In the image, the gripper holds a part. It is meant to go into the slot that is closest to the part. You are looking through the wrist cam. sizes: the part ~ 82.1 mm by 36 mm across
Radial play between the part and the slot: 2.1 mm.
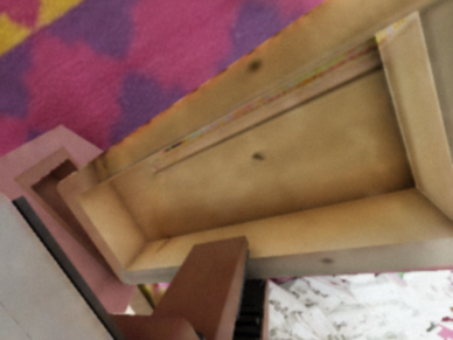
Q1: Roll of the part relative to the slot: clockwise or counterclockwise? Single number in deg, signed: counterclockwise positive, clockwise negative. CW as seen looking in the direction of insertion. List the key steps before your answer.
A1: Across its leading end, its midline runs from (76, 177) to (134, 265)
Matched to the slot, that would run from (69, 182) to (139, 258)
So it's rolled about 10° clockwise
So: -10

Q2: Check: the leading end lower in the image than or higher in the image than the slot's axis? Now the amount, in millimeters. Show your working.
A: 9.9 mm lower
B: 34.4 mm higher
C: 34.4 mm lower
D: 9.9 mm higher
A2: Leading end at (107, 223), slot at (92, 215)
Gap along the axis ≈ 12.1 mm
Pushed straight in, it lands at (96, 227)
Its miss has a component of 13.1 px down in the image
Scale that way ≈ 1.32 px/mm
Offset = 13.1 / 1.32 = 9.9 mm
So: A

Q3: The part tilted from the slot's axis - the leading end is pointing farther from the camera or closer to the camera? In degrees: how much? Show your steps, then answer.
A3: Leading end at (107, 223)
50 mm back along its center line: (159, 206)
If it were straight, that would be at (161, 202)
The difference has a component of 3.6 px closer to the camera
At about 0.92 px/mm, that's 3.6 / 0.92 = 3.9 mm
Its tail end leans asin(3.9 / 50) = 4° that way, so its leading end points farther from the camera
So: farther, 4°

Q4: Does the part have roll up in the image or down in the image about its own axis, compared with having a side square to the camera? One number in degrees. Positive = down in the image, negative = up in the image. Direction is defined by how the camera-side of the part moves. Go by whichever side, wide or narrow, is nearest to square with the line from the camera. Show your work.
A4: Across its leading end, its midline runs from (76, 177) to (134, 265)
Square to the camera, that would run from (91, 173) to (123, 275)
So it's rolled about 19° down in the image
So: 19

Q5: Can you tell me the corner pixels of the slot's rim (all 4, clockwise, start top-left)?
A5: (29, 186), (68, 157), (135, 235), (116, 273)

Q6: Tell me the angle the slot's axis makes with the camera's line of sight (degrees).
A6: 40°
